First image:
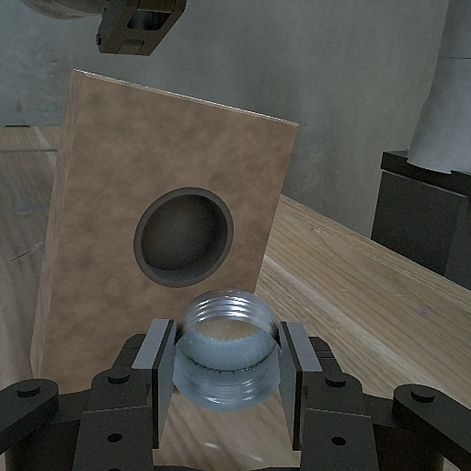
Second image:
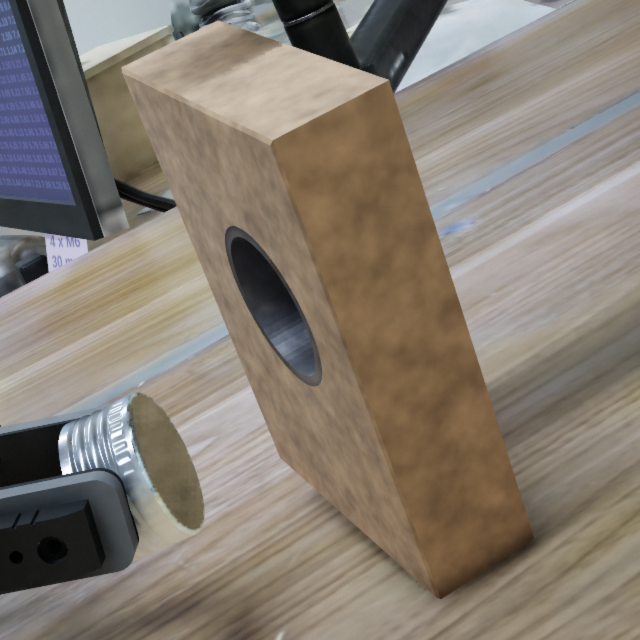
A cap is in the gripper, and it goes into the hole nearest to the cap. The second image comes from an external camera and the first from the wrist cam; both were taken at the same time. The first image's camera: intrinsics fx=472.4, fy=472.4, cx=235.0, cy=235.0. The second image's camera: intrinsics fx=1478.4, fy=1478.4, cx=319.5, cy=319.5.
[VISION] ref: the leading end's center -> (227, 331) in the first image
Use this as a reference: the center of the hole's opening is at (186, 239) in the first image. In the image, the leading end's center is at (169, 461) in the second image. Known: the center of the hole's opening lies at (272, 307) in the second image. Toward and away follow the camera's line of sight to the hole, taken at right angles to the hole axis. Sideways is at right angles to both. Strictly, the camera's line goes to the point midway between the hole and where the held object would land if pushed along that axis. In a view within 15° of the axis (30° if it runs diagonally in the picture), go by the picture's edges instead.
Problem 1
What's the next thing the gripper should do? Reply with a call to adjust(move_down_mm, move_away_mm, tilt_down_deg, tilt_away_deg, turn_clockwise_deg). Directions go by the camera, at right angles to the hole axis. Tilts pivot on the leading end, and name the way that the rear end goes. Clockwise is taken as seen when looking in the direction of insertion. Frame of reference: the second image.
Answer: adjust(-19.2, -5.8, 5, -26, 0)
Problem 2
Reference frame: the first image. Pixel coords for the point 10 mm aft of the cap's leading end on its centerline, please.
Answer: (227, 350)
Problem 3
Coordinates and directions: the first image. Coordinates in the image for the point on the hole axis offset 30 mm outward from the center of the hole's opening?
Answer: (219, 269)
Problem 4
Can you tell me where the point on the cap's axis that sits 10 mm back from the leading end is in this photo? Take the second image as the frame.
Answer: (131, 478)
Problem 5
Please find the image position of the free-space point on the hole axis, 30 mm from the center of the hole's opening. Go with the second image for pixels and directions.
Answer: (160, 369)
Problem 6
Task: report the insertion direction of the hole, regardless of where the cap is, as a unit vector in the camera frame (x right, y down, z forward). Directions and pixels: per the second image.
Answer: [0.84, -0.47, 0.28]
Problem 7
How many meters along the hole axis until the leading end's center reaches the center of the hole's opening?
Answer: 0.038 m
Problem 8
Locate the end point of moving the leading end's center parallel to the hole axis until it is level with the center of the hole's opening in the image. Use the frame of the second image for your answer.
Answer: (307, 381)
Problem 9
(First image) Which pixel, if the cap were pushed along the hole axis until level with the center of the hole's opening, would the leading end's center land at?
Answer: (186, 284)
